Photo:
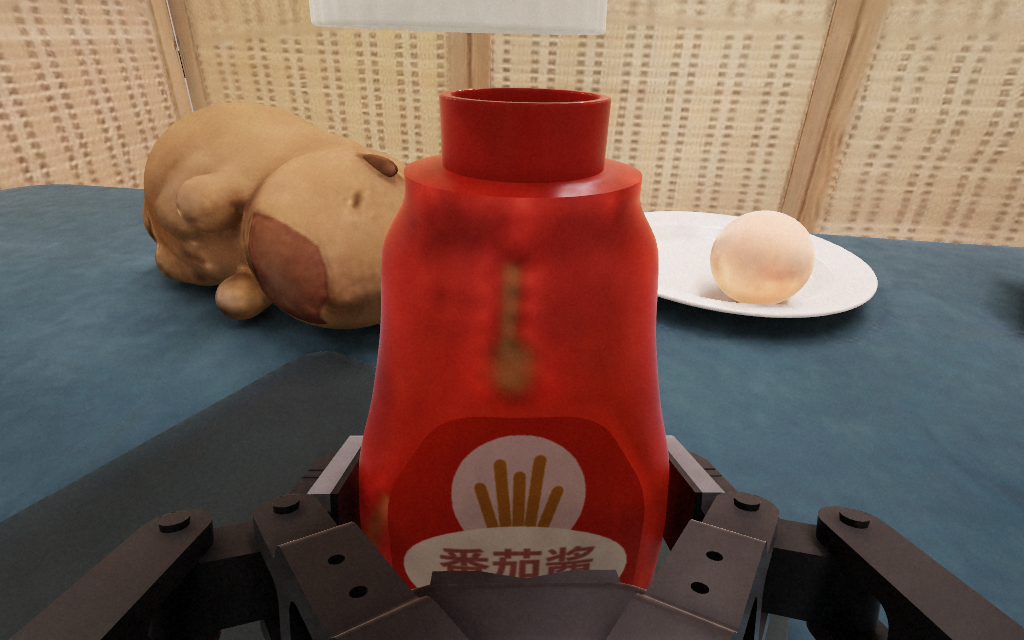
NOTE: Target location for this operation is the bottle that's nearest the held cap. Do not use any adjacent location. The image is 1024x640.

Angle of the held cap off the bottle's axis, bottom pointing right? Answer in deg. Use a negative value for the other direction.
0

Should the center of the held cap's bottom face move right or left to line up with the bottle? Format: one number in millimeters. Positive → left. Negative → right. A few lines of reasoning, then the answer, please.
Bottom at (462, 30), bottle at (524, 94)
Gap along the axis ≈ 9.2 mm
Pushed straight on, it lands at (463, 103)
Its miss has a component of 60.6 px left
Scale that way ≈ 6.23 px/mm
Offset = 60.6 / 6.23 = 9.7 mm
Final answer: -9.7

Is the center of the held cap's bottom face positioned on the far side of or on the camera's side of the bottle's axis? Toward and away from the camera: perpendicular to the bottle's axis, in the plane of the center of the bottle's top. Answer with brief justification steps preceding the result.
Bottom at (462, 30), bottle at (524, 94)
Gap along the axis ≈ 9.2 mm
Pushed straight on, it lands at (463, 103)
Its miss has a component of 10.5 px towards the camera
Scale that way ≈ 0.62 px/mm
Offset = 10.5 / 0.62 = 16.9 mm
Final answer: Camera's side
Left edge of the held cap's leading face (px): (318, 26)
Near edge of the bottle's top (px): (529, 103)
